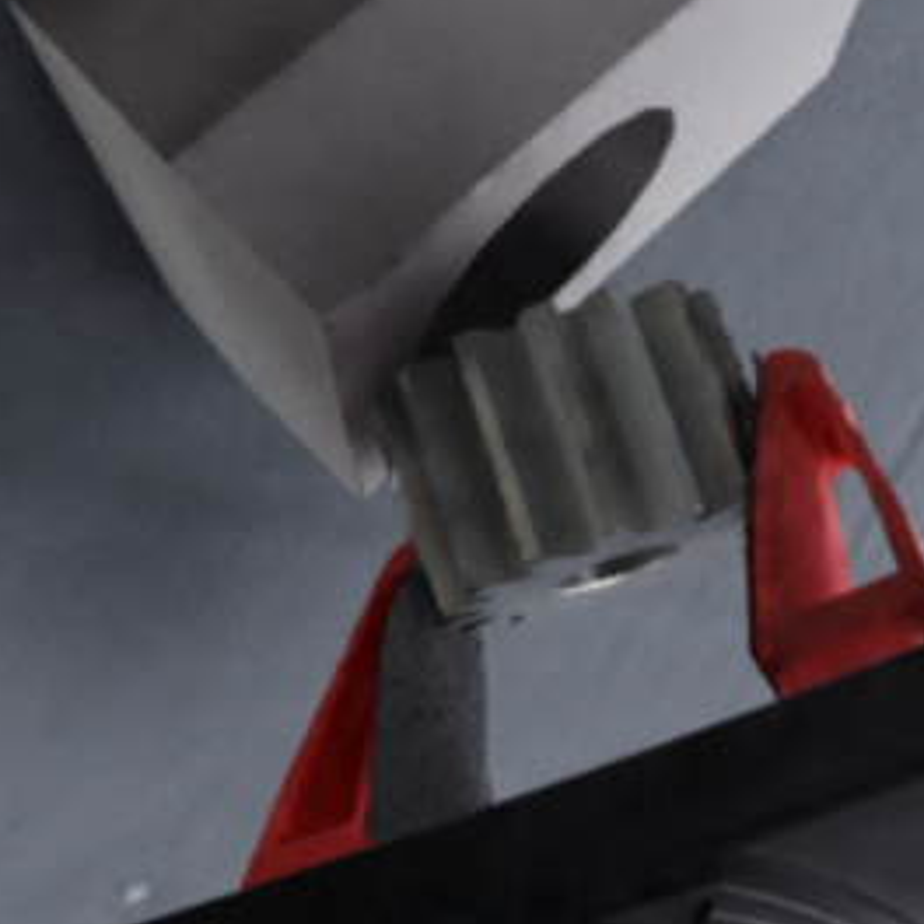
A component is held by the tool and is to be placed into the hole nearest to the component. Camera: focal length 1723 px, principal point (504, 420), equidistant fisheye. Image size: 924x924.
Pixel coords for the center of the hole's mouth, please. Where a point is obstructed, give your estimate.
(548, 245)

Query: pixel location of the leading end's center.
(544, 360)

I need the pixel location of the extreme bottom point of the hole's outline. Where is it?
(421, 378)

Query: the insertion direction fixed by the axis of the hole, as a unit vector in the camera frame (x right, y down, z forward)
[-0.70, -0.69, 0.19]

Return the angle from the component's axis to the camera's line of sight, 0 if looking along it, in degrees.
73°

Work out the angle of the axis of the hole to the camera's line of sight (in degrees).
76°

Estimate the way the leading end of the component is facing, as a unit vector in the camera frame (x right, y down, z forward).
[-0.31, -0.91, 0.26]

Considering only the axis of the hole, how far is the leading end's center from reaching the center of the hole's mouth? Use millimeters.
9.4 mm

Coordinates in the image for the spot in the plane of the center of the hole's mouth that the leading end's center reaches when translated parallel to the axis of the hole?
(488, 306)

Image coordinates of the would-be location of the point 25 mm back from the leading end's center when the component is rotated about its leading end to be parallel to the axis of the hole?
(699, 511)

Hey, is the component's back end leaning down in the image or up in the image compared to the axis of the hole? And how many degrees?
down, 25°

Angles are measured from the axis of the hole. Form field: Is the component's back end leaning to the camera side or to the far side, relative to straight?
The back end leans 8° to the camera side.
